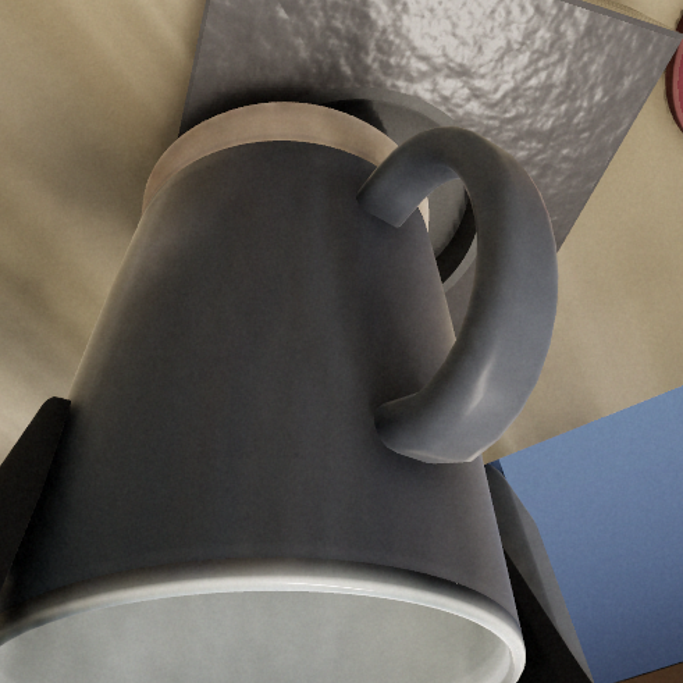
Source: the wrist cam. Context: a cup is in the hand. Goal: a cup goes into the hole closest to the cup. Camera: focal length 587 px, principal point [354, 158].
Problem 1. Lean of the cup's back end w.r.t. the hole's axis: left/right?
left

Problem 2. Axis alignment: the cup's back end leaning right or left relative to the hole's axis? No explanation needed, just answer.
left

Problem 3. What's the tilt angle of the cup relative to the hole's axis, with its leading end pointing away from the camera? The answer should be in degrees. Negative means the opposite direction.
-7

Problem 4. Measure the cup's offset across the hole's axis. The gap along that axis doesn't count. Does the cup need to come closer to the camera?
No.

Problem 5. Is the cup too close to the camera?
Yes.

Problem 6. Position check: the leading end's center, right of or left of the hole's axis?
left

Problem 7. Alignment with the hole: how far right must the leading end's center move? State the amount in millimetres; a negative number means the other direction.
+18.5
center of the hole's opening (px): [350, 224]
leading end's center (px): [288, 219]
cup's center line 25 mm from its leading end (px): [284, 284]
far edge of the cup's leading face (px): [301, 310]
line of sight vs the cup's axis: 42 degrees
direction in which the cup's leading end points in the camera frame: [-0.04, -0.59, 0.81]
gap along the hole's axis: 6.6 mm
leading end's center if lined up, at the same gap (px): [352, 236]
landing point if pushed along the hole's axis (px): [288, 206]
